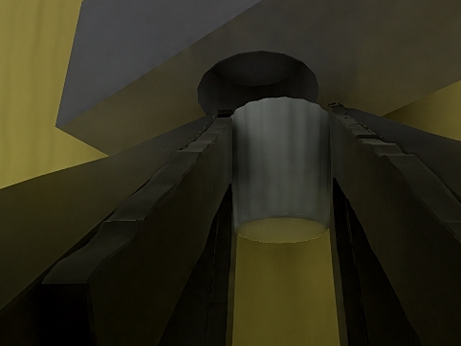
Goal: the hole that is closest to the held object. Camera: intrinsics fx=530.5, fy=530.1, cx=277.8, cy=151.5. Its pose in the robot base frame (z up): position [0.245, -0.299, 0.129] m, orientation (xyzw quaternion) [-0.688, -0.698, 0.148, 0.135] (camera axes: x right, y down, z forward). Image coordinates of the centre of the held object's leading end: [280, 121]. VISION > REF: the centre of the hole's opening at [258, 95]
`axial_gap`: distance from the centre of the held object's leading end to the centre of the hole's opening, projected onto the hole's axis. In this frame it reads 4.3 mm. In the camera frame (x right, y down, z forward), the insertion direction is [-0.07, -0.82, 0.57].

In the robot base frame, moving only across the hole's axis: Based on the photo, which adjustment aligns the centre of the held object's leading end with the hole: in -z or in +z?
+z
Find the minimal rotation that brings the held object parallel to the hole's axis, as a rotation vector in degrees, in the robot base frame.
[0, -10, 4]
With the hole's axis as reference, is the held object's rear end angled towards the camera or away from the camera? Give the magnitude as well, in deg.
10° away
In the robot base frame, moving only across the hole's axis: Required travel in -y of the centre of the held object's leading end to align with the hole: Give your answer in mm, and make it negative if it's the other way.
3
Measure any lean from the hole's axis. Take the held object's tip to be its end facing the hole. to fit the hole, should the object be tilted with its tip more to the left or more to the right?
left
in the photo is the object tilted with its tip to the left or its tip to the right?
right
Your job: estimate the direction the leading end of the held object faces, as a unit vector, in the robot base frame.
[-1.00, -0.03, -0.03]
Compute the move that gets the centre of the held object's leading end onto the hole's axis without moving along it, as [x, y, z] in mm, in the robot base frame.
[-0.1, -3.4, 2.2]
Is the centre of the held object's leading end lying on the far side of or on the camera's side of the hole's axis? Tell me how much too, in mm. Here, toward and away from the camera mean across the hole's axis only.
2 mm to the far side
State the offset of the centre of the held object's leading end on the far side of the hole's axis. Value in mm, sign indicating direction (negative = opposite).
2
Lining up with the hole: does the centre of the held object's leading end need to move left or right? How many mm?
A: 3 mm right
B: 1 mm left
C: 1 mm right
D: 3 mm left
D
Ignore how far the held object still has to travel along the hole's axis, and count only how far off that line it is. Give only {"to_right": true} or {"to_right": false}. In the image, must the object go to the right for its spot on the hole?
{"to_right": false}
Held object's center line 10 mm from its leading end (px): [280, 176]
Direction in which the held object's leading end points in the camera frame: [-0.01, -0.91, 0.42]
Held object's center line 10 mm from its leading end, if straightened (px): [284, 170]
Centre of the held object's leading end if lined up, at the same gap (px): [259, 114]
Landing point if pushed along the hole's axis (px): [278, 102]
